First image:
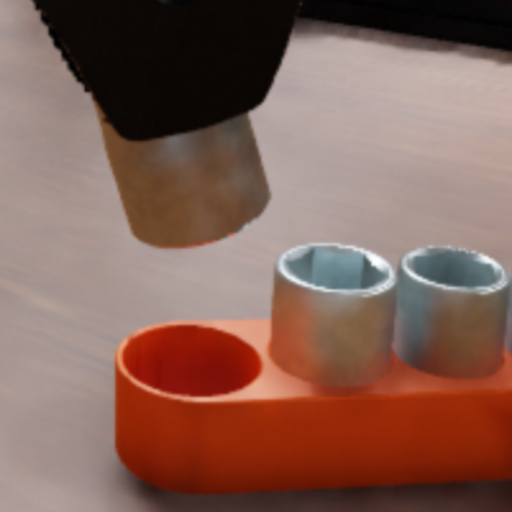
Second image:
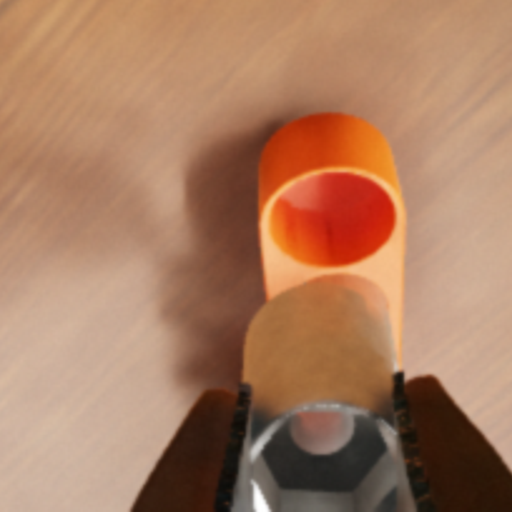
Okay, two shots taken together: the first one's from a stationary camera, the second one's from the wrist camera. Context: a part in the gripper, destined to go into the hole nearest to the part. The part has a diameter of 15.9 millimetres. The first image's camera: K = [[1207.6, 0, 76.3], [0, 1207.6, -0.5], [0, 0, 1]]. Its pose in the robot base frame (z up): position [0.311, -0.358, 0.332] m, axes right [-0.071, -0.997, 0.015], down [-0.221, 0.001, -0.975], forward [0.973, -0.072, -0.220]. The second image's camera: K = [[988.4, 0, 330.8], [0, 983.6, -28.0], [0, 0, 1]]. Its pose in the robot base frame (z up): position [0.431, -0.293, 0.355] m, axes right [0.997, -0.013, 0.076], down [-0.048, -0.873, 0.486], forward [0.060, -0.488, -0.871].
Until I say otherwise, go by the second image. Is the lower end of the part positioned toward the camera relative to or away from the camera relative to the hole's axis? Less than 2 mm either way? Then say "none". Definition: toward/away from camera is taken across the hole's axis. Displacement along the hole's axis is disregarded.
none
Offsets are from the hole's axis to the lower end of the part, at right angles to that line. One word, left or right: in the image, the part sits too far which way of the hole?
left
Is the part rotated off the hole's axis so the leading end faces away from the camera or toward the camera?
Away
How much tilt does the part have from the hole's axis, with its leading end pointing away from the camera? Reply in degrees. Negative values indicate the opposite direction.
18
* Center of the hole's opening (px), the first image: (191, 358)
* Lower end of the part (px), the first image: (201, 213)
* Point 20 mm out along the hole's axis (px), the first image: (197, 196)
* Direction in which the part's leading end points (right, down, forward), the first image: [0.29, 0.93, 0.24]
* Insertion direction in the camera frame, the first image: [-0.01, 0.98, 0.22]
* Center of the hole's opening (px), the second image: (332, 221)
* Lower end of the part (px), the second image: (317, 345)
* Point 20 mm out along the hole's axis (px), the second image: (346, 350)
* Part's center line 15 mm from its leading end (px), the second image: (323, 435)
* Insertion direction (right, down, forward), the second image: [-0.08, -0.49, 0.87]
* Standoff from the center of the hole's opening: 19.3 mm
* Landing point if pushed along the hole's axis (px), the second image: (307, 222)
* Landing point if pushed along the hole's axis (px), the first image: (194, 373)
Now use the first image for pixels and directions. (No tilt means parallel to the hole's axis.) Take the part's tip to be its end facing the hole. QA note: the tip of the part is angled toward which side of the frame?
Right
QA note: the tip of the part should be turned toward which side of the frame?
Left
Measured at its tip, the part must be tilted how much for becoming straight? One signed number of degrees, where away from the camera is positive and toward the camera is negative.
-4°
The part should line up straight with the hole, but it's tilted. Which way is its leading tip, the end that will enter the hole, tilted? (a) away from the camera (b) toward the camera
a
